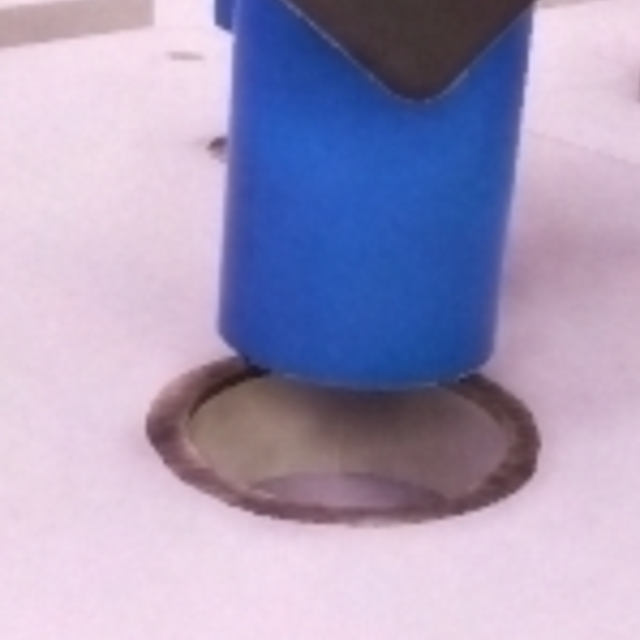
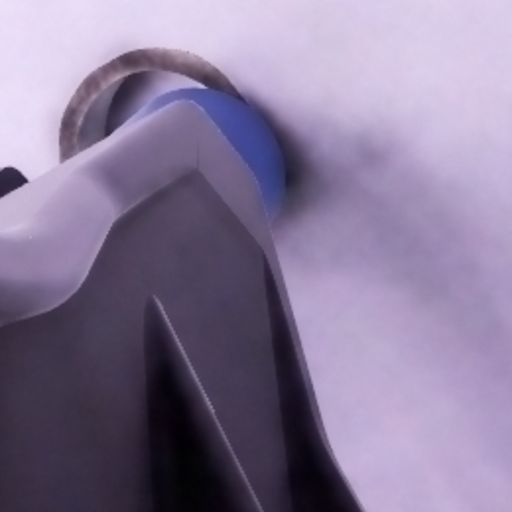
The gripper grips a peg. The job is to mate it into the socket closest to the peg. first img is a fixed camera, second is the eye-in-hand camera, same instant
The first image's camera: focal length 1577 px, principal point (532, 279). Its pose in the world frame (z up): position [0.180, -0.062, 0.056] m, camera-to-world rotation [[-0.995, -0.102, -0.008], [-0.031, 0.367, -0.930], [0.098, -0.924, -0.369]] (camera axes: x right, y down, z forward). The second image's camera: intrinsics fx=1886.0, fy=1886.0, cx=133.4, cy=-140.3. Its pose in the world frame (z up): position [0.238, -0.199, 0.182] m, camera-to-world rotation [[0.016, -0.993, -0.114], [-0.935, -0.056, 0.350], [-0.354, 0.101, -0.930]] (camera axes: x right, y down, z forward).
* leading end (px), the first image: (356, 338)
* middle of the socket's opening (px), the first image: (349, 425)
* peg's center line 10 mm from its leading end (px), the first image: (372, 172)
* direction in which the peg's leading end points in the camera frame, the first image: [-0.12, 0.94, 0.31]
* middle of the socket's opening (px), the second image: (160, 160)
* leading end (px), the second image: (202, 169)
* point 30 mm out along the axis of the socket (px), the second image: (35, 252)
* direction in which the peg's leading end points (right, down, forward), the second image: [0.30, -0.12, 0.95]
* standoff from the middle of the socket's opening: 3 mm
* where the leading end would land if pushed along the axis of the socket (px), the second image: (212, 162)
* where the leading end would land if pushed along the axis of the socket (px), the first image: (354, 384)

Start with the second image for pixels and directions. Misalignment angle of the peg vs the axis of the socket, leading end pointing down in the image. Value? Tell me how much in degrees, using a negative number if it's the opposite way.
-1

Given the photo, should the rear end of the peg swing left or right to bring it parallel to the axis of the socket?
left

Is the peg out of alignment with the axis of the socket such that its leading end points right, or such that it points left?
left

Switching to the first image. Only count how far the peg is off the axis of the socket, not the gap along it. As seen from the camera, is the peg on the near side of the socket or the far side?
far

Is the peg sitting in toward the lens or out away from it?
out
